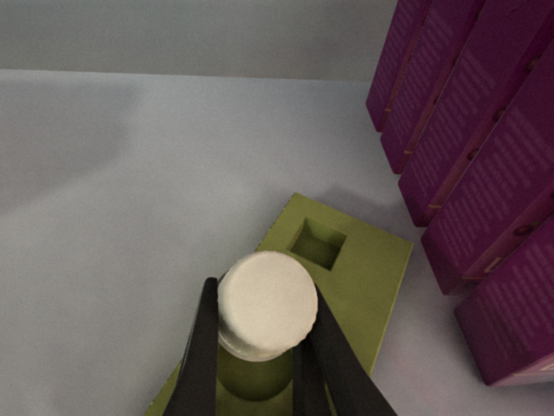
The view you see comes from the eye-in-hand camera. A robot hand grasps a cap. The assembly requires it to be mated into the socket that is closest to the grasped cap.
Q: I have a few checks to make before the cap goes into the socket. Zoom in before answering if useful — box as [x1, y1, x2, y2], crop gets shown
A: [70, 186, 300, 416]
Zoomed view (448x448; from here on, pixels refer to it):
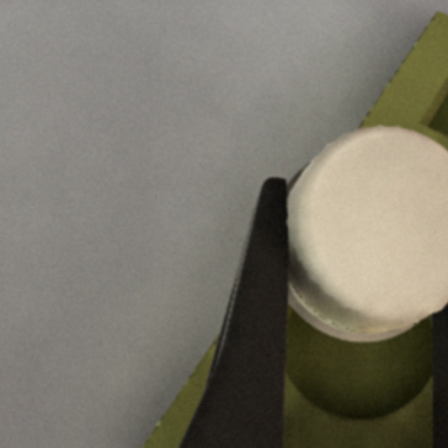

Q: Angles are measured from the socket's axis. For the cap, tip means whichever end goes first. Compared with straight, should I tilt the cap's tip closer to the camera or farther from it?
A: Closer to the camera.

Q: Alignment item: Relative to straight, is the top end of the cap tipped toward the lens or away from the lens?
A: The top end is tipped 12.5° toward the lens.

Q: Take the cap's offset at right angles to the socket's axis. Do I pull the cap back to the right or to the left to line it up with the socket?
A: right

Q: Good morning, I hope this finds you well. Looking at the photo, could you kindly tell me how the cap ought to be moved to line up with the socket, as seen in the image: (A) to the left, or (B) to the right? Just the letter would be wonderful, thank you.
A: B

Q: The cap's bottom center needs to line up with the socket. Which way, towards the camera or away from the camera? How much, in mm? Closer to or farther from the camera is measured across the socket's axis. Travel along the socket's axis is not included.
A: 4.6 mm towards

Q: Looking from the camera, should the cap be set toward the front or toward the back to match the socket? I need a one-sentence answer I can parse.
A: It should be set toward the front.

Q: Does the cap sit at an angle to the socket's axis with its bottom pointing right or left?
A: Left

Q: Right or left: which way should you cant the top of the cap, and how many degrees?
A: Left, 13.3 degrees
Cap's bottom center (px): [362, 241]
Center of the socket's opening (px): [361, 328]
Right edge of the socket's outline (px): [443, 337]
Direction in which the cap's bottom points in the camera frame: [-0.30, 0.42, 0.86]
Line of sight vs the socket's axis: 18.3°
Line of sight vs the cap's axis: 17.6°
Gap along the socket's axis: 30.6 mm
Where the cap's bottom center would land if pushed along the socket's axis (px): [355, 304]
